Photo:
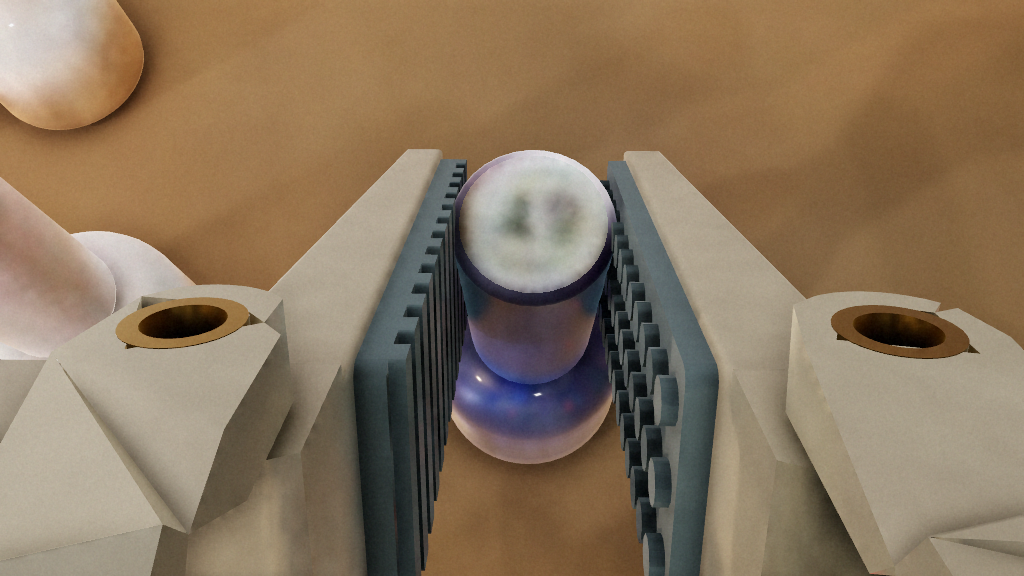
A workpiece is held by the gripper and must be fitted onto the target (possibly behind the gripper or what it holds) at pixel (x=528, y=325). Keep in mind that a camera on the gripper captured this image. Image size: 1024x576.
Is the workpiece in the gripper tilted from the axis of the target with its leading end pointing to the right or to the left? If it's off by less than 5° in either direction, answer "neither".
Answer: neither

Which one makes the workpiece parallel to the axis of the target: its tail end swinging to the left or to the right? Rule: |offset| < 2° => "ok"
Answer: ok

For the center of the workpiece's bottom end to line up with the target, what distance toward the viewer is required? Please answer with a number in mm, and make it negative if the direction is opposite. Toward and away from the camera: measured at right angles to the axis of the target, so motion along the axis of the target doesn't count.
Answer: -0.5

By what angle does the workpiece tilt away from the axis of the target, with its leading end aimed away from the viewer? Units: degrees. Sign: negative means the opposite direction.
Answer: 1

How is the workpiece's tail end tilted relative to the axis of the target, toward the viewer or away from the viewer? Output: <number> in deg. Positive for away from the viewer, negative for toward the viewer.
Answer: -1

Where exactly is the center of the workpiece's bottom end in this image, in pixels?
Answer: (530, 327)

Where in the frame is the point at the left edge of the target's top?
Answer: (464, 325)

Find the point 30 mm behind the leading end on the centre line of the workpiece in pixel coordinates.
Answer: (532, 250)

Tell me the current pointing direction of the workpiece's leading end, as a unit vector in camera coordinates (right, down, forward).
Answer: [0.01, 0.32, 0.95]

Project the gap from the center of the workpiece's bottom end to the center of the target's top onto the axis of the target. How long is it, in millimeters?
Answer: 0.9 mm

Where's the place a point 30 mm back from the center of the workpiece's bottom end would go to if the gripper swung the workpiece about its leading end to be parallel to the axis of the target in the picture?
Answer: (531, 244)

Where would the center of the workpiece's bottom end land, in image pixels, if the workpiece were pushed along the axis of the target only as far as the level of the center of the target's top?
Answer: (530, 329)

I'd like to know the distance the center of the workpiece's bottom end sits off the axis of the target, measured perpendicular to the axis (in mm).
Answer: 0.6 mm
